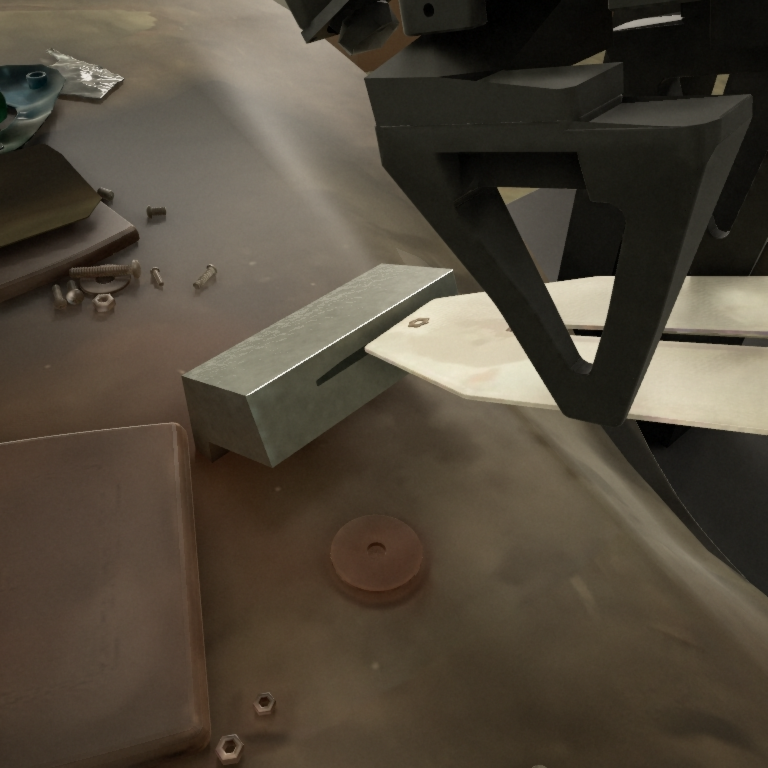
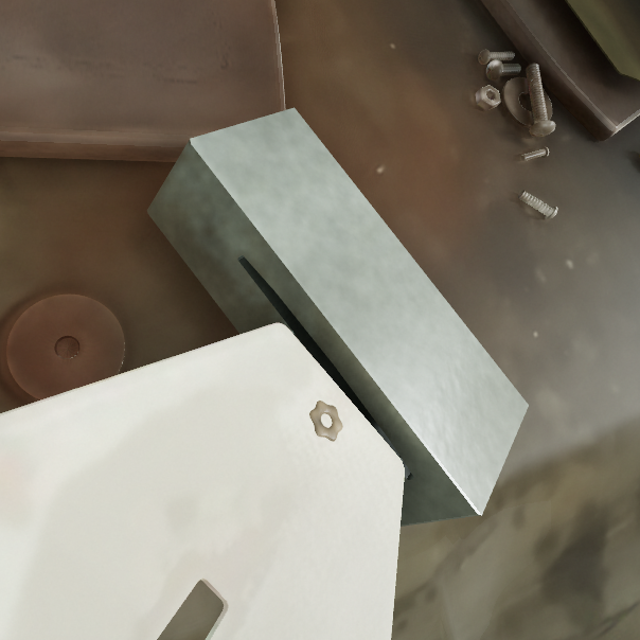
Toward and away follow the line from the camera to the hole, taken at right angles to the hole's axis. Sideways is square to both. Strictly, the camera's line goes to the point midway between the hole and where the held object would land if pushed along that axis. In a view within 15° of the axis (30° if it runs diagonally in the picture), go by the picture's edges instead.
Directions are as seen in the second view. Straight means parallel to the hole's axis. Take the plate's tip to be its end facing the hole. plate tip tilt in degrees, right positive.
-6.9

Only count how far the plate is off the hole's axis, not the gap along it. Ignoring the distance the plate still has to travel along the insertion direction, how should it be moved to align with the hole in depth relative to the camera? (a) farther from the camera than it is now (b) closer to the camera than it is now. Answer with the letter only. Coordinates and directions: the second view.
a

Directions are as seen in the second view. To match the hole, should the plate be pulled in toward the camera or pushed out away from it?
Pushed out

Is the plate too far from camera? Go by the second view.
No

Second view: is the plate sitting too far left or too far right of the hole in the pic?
too far right
